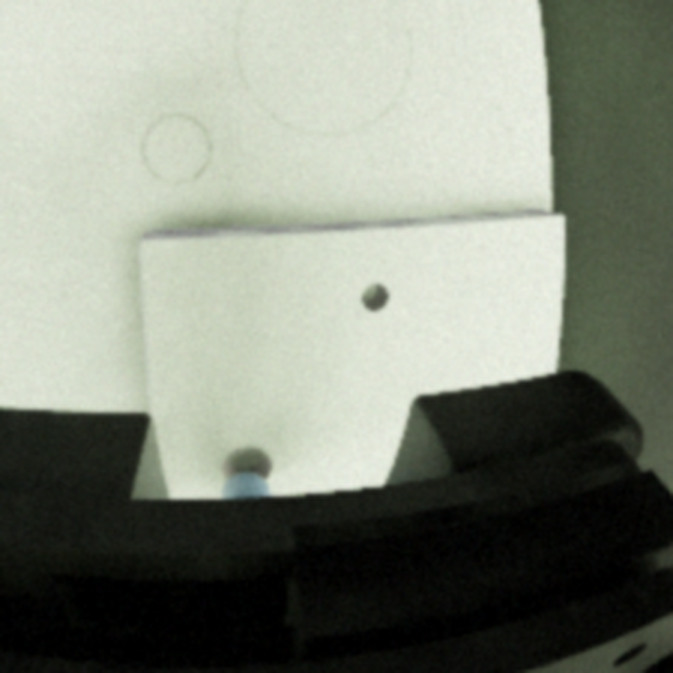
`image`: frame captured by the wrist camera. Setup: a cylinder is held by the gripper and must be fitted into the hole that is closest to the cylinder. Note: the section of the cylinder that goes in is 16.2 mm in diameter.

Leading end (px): [245, 494]
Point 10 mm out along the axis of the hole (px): [249, 482]
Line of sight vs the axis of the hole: 30.6°
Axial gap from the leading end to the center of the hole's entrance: 14.4 mm
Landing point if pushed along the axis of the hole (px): [243, 472]
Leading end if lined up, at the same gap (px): [250, 489]
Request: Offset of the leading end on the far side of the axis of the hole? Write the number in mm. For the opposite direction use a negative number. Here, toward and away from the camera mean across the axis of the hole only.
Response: 1.8
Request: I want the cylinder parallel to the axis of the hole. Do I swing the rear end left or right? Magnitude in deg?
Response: Unclear from this view: probably between 8.0° left and 23.0° right. I'd look again from closer, or from another side.
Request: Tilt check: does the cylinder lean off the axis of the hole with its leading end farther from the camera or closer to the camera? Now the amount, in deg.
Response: Unclear from this view: probably between 6.0° farther and 37.0° farther. I'd look again from closer, or from another side.
